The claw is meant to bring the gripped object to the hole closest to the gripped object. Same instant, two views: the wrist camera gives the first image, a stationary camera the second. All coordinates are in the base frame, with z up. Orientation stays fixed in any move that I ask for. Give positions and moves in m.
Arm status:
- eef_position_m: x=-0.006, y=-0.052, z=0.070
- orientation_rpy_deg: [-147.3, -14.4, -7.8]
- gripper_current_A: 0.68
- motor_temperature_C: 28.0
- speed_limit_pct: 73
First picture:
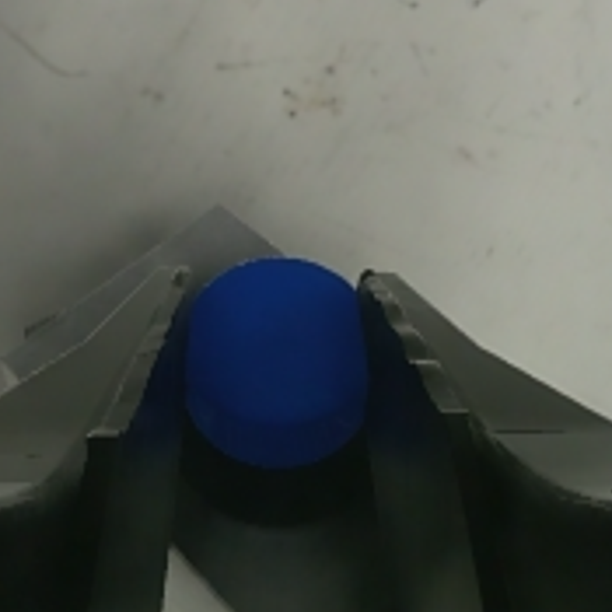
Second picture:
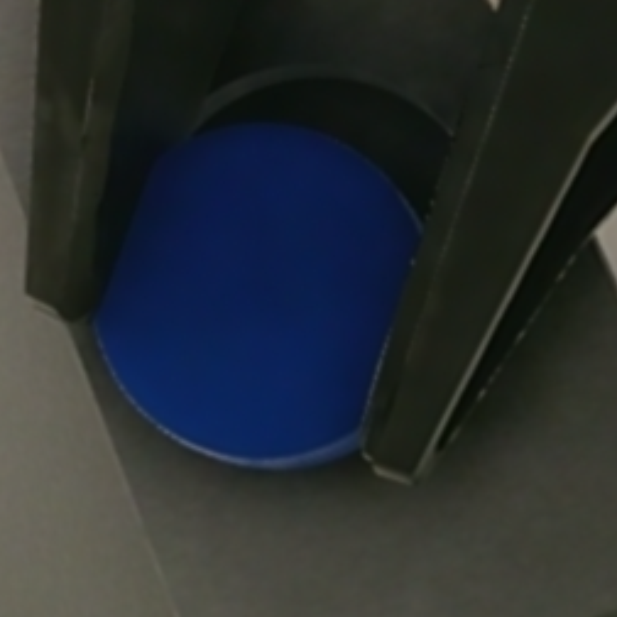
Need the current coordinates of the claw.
x=-0.006, y=-0.052, z=0.070
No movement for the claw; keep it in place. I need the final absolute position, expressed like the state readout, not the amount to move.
x=-0.006, y=-0.052, z=0.070
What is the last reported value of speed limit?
73%
